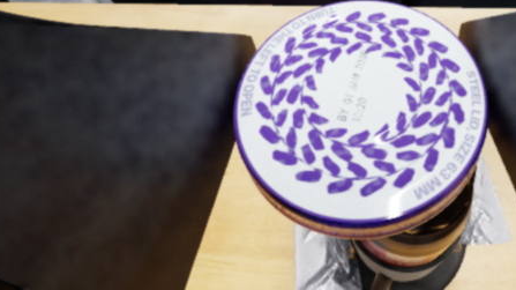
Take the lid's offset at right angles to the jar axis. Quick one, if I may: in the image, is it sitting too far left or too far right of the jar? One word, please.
left

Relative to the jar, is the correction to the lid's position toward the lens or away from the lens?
Away from the lens
